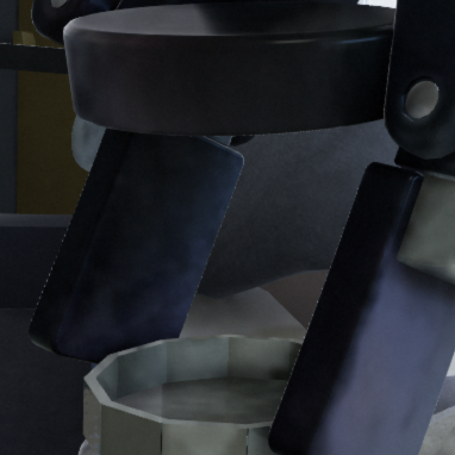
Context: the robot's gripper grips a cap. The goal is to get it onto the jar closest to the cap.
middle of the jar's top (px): [236, 375]
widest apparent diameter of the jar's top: 290 px
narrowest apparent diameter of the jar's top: 93 px
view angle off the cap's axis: 79.9 degrees
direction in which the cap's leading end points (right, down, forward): [0.00, 0.95, 0.32]
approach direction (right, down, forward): [-0.09, 0.98, 0.20]
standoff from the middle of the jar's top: 37.1 mm
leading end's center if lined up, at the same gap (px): [247, 102]
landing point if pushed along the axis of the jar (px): [244, 368]
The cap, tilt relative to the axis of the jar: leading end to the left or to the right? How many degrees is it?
right, 6.4 degrees
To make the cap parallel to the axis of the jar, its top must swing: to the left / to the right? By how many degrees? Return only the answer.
right, 6.4 degrees
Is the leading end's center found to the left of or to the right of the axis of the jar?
right
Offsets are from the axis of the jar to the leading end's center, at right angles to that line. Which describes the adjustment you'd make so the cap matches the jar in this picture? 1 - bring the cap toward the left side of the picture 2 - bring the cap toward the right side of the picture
1
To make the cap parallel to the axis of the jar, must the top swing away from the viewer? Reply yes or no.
yes
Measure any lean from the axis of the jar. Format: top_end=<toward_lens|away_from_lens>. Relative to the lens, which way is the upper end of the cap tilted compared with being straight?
top_end=toward_lens
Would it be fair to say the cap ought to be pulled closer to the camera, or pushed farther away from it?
pulled
